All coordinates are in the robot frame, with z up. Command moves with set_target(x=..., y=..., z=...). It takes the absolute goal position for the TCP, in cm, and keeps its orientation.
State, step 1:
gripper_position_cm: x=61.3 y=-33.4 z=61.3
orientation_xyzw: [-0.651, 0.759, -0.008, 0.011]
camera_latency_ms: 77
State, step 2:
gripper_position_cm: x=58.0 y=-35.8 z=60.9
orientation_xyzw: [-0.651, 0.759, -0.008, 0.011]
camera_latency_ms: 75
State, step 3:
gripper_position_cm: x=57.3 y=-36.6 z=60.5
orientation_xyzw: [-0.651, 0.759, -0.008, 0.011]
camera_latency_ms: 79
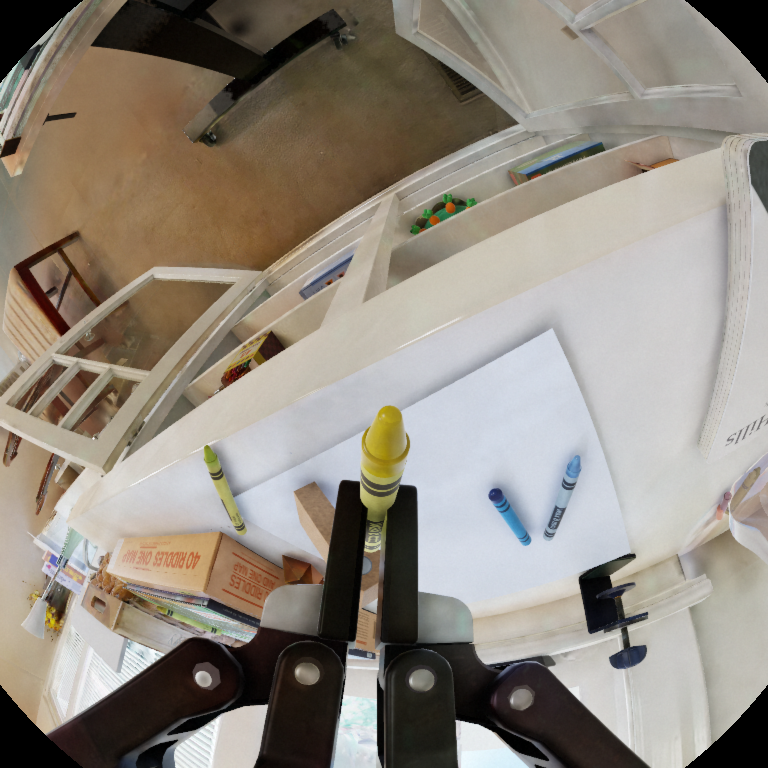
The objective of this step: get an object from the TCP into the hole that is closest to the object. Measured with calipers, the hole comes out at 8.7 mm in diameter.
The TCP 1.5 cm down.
set_target(x=57.3, y=-36.6, z=59.0)
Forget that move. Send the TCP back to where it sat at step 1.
set_target(x=61.3, y=-33.4, z=61.3)
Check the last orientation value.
[-0.651, 0.759, -0.008, 0.011]
